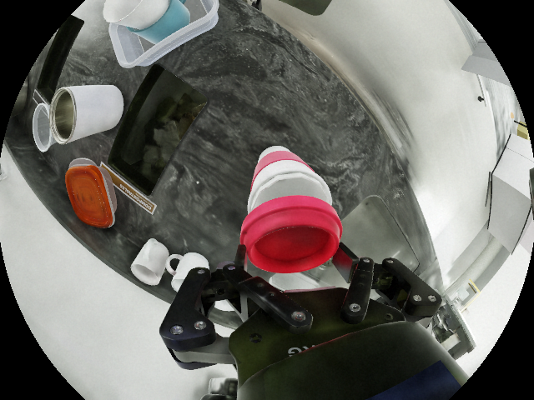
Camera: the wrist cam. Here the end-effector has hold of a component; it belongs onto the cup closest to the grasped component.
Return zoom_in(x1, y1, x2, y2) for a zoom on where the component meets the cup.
zoom_in(190, 120, 370, 300)
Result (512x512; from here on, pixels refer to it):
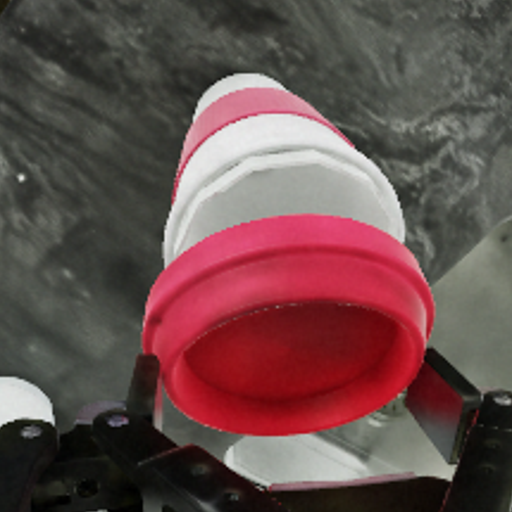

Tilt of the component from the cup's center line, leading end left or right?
right

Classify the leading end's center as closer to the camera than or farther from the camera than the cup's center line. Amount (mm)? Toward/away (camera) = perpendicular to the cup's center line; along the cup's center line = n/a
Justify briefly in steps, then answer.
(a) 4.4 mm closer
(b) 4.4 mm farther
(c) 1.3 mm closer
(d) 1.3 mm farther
Leading end at (287, 320), cup at (291, 268)
Gap along the axis ≈ 21.7 mm
Pushed straight on, it lands at (278, 282)
Its miss has a component of 10.2 px farther from the camera
Scale that way ≈ 2.33 px/mm
Offset = 10.2 / 2.33 = 4.4 mm
So: b

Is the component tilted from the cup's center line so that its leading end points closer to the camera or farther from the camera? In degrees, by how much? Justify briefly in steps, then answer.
Leading end at (287, 320)
20 mm back along its center line: (294, 372)
If it were straight, that would be at (297, 362)
The difference has a component of 10.9 px farther from the camera
At about 2.39 px/mm, that's 10.9 / 2.39 = 4.6 mm
Its back end leans asin(4.6 / 20) = 13° that way, so its leading end points closer to the camera
So: closer, 13°

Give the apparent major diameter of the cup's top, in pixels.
228 px

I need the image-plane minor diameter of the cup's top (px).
189 px

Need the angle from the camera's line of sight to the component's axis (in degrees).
53°

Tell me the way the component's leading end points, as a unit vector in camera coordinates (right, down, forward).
[-0.03, -0.67, 0.74]

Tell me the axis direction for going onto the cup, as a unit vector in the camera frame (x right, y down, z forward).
[-0.05, -0.47, 0.88]

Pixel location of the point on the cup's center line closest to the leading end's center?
(303, 304)
